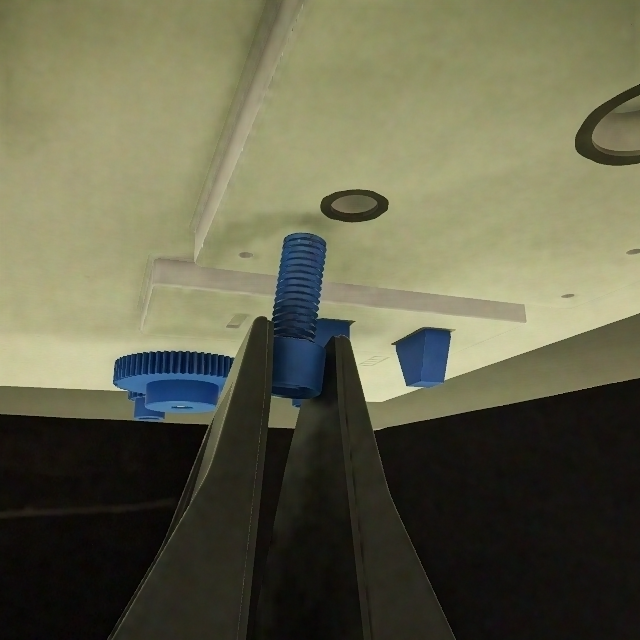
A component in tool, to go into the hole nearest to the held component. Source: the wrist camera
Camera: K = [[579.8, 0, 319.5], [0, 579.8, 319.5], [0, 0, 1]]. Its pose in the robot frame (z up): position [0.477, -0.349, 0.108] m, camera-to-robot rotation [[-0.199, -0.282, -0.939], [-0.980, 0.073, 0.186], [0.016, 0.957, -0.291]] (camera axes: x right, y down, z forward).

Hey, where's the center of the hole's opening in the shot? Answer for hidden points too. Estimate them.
(354, 206)
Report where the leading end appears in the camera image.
(305, 242)
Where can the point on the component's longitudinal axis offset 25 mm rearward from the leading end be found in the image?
(288, 372)
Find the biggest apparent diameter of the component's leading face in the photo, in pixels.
44 px
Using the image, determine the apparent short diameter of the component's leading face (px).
19 px
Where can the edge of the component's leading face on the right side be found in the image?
(327, 244)
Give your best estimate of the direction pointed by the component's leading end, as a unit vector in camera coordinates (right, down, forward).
[0.11, -0.94, 0.31]
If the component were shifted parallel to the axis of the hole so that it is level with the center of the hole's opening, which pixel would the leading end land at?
(305, 213)
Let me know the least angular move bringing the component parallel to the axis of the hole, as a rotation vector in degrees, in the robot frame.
[7, -3, 0]
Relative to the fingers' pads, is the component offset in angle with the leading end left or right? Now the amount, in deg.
left, 0.7°
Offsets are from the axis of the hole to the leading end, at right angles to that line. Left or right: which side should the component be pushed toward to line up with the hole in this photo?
right
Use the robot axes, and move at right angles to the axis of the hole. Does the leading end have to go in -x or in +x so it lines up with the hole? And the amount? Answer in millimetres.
+x, 0.4 mm
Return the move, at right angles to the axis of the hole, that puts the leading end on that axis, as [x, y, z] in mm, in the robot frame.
[0.4, -9.5, 0.0]
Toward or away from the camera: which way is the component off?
Away from the camera
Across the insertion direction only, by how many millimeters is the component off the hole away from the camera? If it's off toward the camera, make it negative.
+2.0 mm
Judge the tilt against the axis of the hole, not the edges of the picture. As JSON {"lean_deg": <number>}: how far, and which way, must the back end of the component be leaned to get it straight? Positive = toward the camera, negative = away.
{"lean_deg": -1.6}
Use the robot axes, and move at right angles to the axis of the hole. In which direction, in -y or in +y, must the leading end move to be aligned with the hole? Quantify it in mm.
-y, 9.5 mm
